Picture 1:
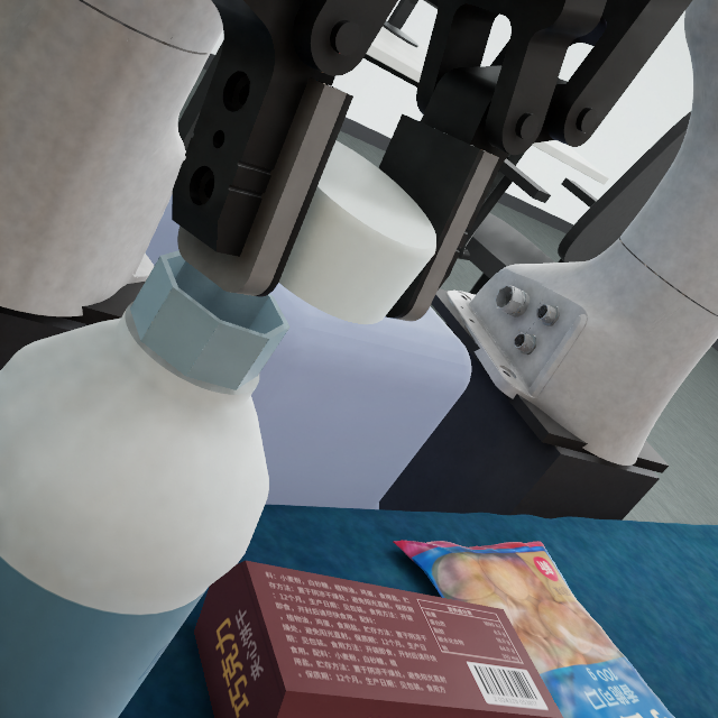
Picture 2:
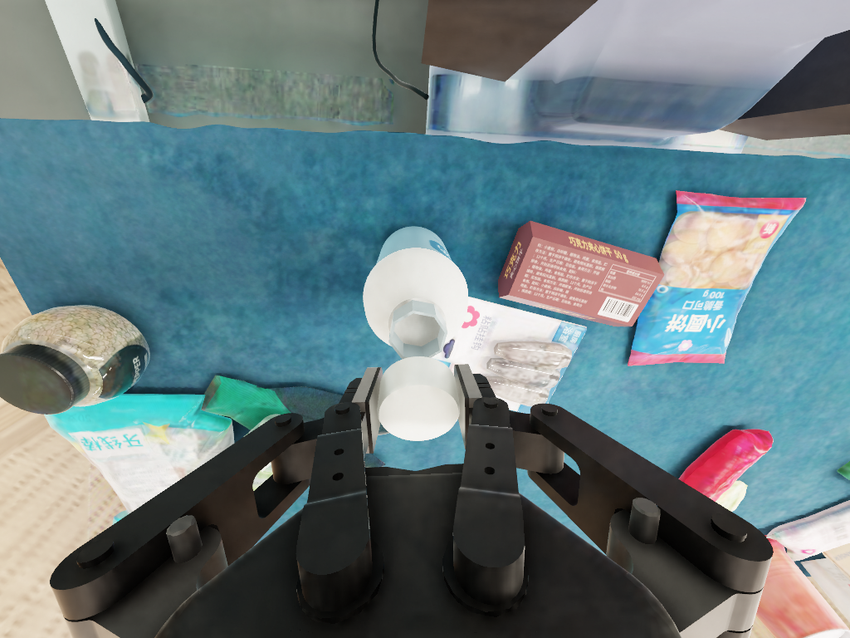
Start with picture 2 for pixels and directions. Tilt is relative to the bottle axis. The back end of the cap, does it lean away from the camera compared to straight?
Yes
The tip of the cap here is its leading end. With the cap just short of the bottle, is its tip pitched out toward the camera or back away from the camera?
Out toward the camera
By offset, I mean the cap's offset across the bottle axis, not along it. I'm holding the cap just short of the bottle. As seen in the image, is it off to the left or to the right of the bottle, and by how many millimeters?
To the left, 1.0 mm
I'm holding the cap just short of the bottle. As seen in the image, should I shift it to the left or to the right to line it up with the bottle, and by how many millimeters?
To the right, 1.0 mm
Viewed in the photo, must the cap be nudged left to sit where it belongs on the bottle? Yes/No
No
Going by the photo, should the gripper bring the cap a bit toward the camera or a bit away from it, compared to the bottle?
A bit toward the camera, 15.5 mm.
